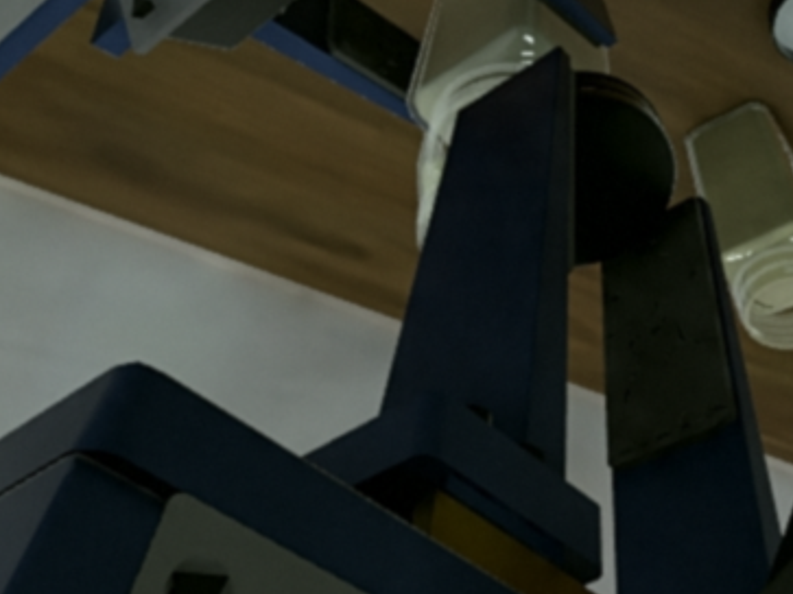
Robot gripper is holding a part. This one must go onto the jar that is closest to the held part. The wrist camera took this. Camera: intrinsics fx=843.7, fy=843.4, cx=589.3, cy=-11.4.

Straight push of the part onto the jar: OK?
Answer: No. Swing the part's tail end 10° to the left and 6° away from the viewer, pivoting on its leading end. Shift the part 14.2 mm to the left and 6.9 mm away from the viewer. Then push it straight on.
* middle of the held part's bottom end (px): (572, 155)
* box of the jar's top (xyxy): [427, 98, 586, 227]
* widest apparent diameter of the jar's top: 159 px
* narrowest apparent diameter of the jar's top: 128 px
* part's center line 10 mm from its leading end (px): (581, 181)
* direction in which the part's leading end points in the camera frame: [-0.21, -0.34, 0.92]
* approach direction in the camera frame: [-0.03, -0.43, 0.90]
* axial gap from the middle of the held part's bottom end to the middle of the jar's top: 5.0 mm
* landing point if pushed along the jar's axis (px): (571, 142)
